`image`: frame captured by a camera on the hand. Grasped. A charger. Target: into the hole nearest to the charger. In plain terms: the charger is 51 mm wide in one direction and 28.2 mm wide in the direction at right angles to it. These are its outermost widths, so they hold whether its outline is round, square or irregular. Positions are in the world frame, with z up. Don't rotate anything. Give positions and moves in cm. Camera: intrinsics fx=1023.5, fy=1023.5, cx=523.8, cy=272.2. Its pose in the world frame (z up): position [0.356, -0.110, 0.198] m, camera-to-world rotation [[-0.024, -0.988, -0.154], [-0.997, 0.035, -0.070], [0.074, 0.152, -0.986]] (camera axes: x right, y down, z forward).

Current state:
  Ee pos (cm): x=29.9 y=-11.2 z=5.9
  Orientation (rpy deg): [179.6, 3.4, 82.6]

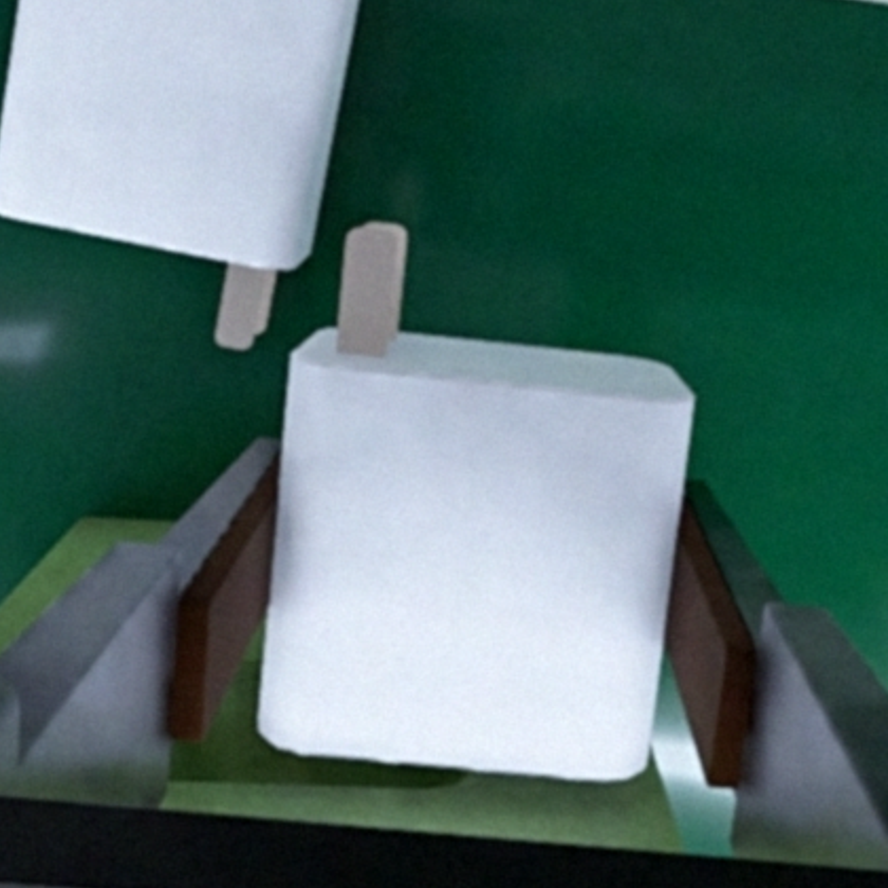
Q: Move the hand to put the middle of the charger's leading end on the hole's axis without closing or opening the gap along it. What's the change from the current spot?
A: x=0.2 y=2.3 z=-0.2
